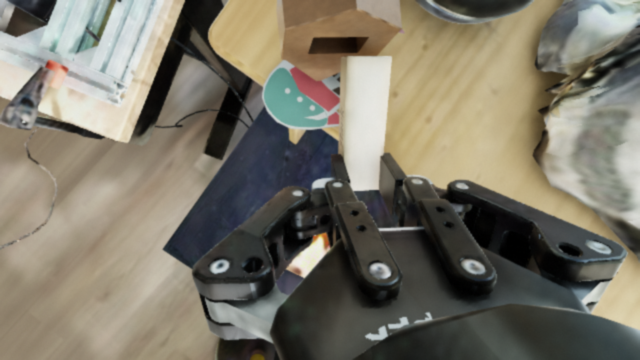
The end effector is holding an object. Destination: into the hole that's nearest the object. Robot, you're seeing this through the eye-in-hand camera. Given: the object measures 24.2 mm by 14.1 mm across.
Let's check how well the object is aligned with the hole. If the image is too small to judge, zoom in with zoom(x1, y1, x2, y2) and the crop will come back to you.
zoom(220, 0, 460, 240)
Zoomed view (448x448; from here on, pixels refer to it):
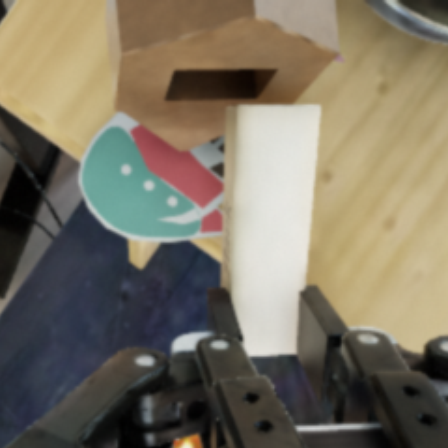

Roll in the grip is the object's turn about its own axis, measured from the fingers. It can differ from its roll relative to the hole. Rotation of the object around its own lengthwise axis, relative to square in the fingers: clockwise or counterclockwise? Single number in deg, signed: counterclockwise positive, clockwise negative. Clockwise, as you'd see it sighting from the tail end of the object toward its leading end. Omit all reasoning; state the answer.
-6

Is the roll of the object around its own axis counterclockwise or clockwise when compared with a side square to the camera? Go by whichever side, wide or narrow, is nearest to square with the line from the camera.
clockwise

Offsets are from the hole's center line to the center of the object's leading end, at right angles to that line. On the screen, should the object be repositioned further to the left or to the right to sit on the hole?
It should be repositioned further to the left.

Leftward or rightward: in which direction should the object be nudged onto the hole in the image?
Leftward

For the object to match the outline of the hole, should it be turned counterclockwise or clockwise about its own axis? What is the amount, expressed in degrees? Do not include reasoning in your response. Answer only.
clockwise, 3°

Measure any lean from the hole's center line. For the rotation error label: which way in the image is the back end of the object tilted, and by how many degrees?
Left, 8°

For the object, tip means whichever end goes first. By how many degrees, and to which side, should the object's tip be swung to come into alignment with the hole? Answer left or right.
8 degrees, left

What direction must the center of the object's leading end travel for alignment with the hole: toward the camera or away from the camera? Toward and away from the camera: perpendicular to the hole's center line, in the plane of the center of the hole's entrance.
toward

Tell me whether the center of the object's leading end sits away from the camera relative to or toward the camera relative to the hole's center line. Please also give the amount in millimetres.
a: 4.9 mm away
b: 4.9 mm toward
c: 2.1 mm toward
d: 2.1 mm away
a

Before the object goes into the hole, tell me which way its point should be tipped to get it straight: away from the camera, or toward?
Away
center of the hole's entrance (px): [218, 85]
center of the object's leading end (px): [271, 105]
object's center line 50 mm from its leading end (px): [262, 276]
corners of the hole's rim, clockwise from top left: [174, 69], [278, 68], [256, 99], [163, 100]
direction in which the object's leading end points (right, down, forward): [0.00, -0.93, -0.37]
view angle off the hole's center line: 67°
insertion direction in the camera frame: [-0.10, -0.99, -0.03]
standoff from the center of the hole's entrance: 6.0 mm
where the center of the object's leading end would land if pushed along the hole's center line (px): [269, 84]
